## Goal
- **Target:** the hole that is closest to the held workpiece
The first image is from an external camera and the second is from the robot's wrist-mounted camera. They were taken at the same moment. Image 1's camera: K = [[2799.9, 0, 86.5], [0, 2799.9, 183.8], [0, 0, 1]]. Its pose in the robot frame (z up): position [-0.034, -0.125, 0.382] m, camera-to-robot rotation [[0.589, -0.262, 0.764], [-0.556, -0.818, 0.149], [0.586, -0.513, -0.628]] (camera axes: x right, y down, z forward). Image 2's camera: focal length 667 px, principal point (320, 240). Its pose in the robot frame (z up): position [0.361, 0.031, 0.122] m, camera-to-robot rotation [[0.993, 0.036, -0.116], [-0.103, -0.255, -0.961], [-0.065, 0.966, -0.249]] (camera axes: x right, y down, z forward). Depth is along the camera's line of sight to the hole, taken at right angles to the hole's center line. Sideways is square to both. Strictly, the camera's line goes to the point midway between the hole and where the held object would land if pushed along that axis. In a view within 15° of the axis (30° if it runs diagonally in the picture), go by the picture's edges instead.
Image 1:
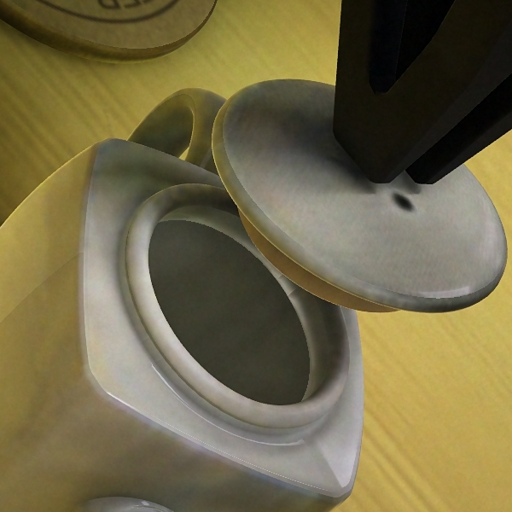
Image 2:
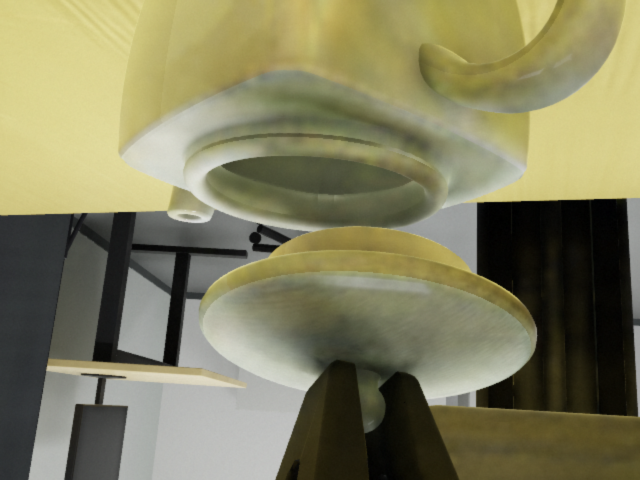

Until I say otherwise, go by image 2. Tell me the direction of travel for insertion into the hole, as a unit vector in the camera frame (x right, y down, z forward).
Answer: [0.06, -0.97, 0.25]
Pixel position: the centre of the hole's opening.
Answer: (314, 198)
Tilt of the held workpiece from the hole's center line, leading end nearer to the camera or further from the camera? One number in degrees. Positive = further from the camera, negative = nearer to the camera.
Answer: +16.3
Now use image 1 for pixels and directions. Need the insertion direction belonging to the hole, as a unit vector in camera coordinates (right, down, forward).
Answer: [-0.59, 0.51, 0.63]
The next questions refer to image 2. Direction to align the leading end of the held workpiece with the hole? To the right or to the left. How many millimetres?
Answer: 10.5 mm left
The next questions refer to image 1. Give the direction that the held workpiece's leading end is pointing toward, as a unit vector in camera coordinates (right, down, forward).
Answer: [-0.40, 0.72, 0.56]
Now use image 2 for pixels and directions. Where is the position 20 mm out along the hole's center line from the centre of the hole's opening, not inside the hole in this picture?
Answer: (306, 306)
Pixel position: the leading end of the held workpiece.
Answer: (367, 280)
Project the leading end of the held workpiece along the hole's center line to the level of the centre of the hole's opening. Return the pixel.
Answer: (371, 200)
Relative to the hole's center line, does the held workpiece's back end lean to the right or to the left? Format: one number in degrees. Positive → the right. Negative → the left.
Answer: -1.7
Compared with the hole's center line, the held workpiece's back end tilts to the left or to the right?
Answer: Left
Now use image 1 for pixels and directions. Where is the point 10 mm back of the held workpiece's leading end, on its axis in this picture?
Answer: (358, 196)
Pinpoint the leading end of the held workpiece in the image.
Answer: (331, 238)
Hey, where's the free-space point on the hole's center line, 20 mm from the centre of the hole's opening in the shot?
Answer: (319, 241)
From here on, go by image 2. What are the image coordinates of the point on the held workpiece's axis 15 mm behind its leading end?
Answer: (362, 360)
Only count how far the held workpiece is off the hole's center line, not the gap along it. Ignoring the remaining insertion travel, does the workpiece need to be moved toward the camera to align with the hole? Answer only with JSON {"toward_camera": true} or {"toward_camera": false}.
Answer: {"toward_camera": false}
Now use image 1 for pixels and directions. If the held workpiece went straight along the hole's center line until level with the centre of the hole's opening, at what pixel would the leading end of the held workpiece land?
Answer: (277, 280)
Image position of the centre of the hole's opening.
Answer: (245, 299)
